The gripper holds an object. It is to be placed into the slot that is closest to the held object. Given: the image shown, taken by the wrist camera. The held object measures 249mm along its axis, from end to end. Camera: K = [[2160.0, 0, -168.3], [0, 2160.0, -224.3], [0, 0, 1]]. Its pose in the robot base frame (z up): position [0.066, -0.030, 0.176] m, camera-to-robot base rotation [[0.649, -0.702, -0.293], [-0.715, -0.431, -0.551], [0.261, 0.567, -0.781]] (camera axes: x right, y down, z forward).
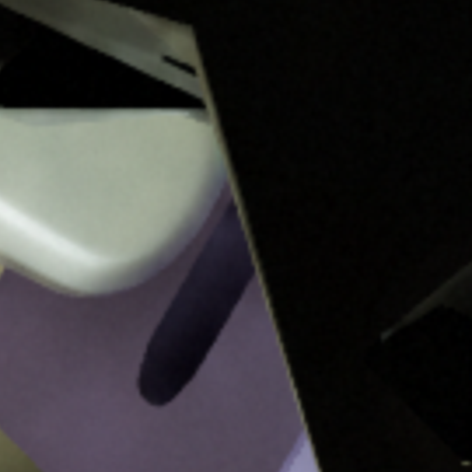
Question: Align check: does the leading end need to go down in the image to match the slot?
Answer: yes

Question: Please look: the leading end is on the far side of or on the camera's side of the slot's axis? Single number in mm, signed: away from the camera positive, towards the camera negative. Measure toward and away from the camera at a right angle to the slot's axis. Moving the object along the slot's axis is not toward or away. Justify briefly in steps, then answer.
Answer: Leading end at (203, 202), slot at (215, 282)
Gap along the axis ≈ 10.5 mm
Pushed straight in, it lands at (273, 239)
Its miss has a component of 34.0 px towards the camera
Scale that way ≈ 8.36 px/mm
Offset = 34.0 / 8.36 = 4.1 mm
=> -4.1

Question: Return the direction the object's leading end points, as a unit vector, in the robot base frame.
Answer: [-0.01, -1.00, -0.04]

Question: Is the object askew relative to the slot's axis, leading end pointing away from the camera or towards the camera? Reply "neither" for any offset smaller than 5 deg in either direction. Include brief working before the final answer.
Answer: If it were straight, the object would be seen about 43° from end-on
It's seen about 41° from end-on
Its back end leans 43 - 41 = 2° towards the camera, so its leading end points away from the camera
=> neither

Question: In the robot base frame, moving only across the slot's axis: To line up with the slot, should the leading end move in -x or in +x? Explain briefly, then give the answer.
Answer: Move down in the image ≈ 6.0 mm, along [-0.88, 0.00, 0.48]
Move away from the camera ≈ 4.1 mm, along [-0.48, 0.00, -0.88]
x: 6.0 × -0.88 + 4.1 × -0.48 = -7.2 mm
=> -x

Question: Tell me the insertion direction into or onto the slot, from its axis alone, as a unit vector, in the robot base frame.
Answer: [0.00, -1.00, 0.00]

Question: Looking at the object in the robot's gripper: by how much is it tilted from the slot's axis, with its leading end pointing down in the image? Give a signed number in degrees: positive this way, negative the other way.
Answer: -1

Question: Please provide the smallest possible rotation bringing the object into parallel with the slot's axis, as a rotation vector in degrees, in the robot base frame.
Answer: [-2, 0, 0]
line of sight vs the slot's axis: 42 deg
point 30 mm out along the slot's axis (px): (1, 177)
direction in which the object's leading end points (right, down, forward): [0.70, 0.41, 0.58]
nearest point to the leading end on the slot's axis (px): (144, 247)
